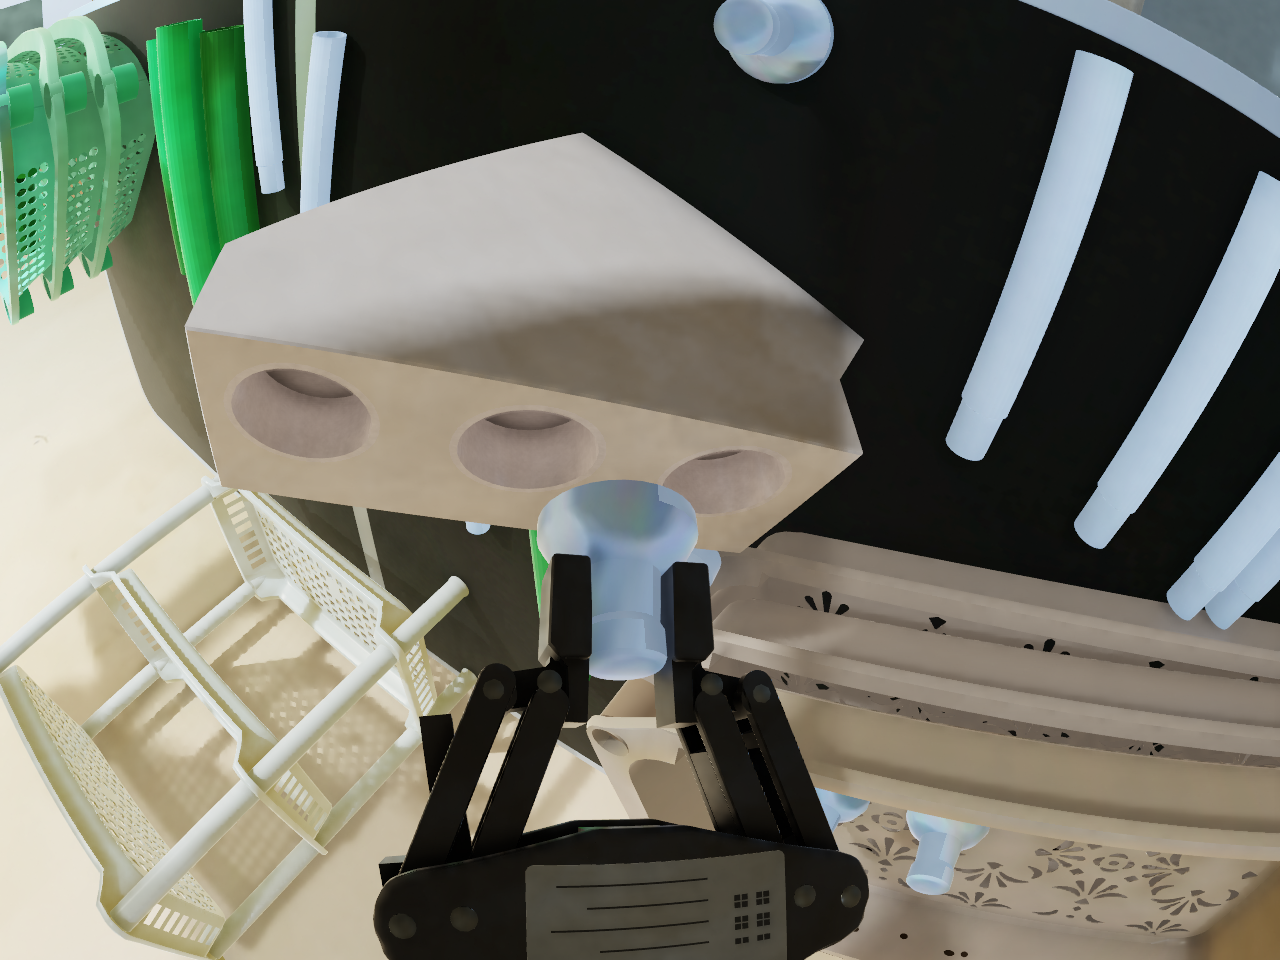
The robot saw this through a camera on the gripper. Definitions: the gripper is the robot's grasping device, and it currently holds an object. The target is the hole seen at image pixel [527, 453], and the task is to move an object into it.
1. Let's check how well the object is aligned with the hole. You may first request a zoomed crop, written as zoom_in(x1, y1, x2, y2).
zoom_in(330, 250, 860, 780)
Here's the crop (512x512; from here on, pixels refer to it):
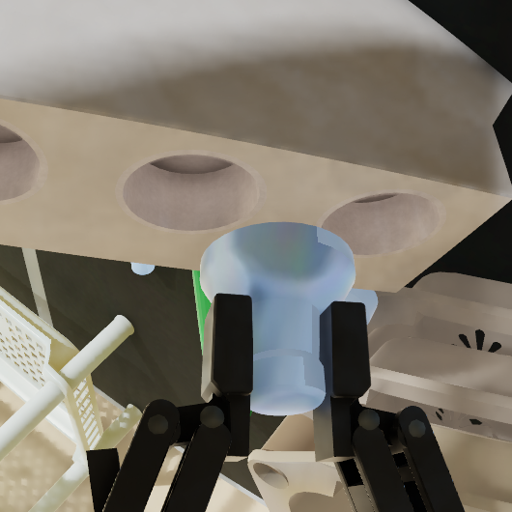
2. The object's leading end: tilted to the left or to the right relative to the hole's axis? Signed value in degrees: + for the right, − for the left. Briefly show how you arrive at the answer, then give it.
Leading end at [277, 267]
30 mm back along its center line: [283, 390]
If it were straight, that would be at [287, 394]
The difference has a component of 5.0 px to the left
At about 4.82 px/mm, that's 5.0 / 4.82 = 1.0 mm
Its tail end leans asin(1.0 / 30) = 2° that way, so its leading end points to the right
Answer: 2
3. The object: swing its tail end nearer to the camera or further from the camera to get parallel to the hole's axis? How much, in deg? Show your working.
If it were straight, the object would be seen about 63° from end-on
It's seen about 58° from end-on
Its tail end leans 63 - 58 = 5° nearer to the camera, so its leading end points further from the camera
Answer: 5° further
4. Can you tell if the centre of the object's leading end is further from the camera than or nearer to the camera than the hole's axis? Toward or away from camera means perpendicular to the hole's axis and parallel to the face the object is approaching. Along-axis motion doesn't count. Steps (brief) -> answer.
Leading end at [277, 267], hole at [191, 196]
Gap along the axis ≈ 25.9 mm
Pushed straight in, it lands at [270, 174]
Its miss has a component of 19.1 px nearer to the camera
Scale that way ≈ 2.21 px/mm
Offset = 19.1 / 2.21 = 8.6 mm
Answer: Nearer
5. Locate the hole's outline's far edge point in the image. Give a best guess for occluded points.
[195, 230]
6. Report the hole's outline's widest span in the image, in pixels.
137
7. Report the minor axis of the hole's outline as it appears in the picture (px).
76
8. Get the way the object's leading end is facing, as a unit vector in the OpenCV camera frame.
[-0.06, -0.81, 0.59]
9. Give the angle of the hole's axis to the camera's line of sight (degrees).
57
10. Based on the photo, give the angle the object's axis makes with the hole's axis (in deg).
6
